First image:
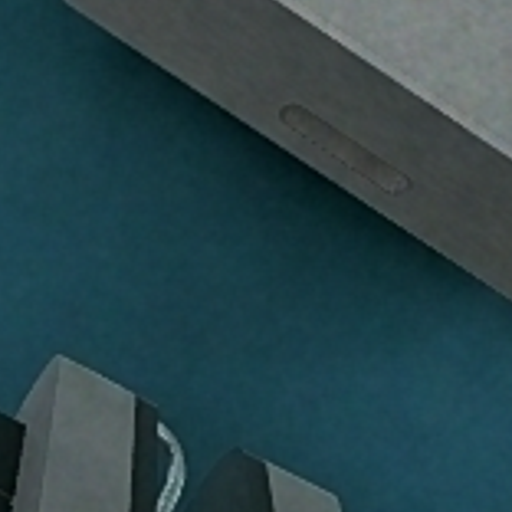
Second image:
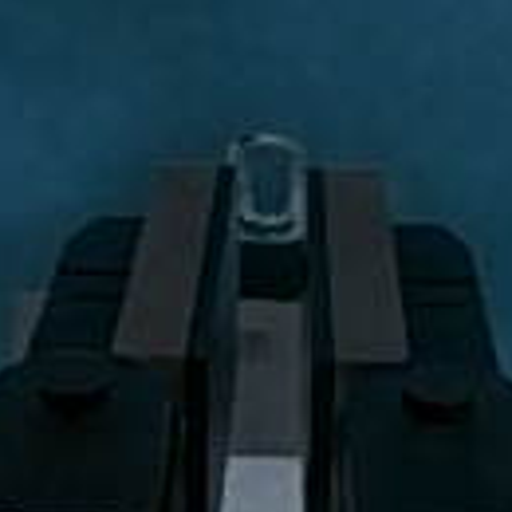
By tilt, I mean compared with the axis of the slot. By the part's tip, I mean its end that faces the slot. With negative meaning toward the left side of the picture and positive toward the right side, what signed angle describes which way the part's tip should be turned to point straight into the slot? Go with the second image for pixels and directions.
-2°

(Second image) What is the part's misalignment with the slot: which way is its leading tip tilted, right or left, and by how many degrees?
Right, 2 degrees

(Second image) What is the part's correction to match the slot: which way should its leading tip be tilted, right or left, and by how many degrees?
Left, 2 degrees

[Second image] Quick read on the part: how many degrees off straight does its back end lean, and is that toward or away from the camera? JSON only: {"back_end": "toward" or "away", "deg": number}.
{"back_end": "toward", "deg": 12}

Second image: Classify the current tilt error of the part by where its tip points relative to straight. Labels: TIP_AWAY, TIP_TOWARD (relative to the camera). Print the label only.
TIP_AWAY

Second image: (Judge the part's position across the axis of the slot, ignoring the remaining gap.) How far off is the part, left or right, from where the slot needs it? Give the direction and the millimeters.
2.0 mm right

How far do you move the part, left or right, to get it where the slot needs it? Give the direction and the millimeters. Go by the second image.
2.0 mm left
